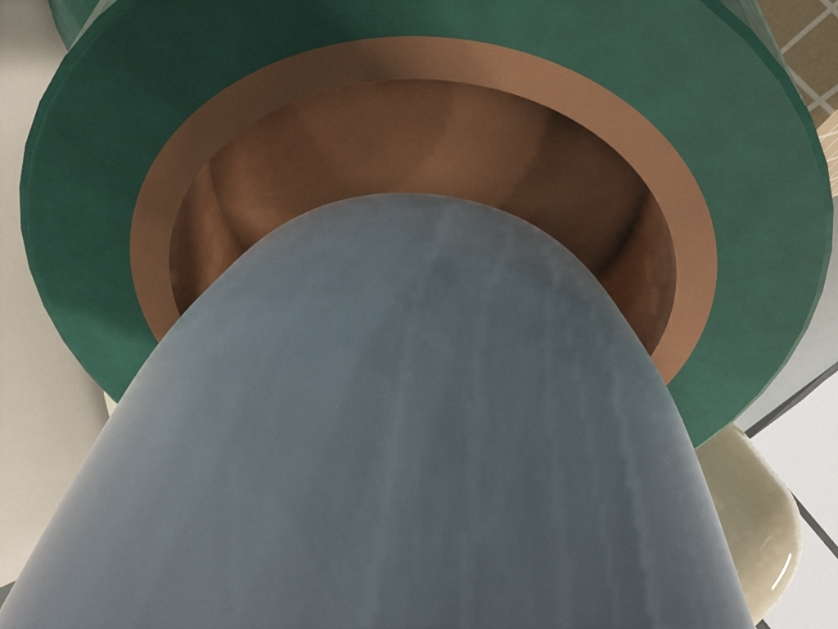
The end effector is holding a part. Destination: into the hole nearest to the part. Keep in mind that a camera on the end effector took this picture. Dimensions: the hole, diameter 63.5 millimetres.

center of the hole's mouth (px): [420, 302]
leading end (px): [417, 337]
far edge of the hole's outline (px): [411, 455]
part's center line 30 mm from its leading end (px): [396, 555]
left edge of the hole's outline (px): [171, 286]
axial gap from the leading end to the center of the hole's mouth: 5 mm
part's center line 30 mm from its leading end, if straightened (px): [404, 549]
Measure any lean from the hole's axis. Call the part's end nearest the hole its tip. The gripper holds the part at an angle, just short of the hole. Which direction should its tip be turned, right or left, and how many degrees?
Left, 2 degrees
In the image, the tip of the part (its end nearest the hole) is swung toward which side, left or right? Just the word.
right
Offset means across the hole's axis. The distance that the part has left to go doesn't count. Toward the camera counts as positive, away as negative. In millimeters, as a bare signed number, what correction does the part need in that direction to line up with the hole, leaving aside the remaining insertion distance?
1
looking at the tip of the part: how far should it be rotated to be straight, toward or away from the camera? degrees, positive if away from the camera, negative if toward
+3°
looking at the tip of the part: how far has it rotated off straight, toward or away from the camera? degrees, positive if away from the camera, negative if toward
-3°
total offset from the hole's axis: 1 mm
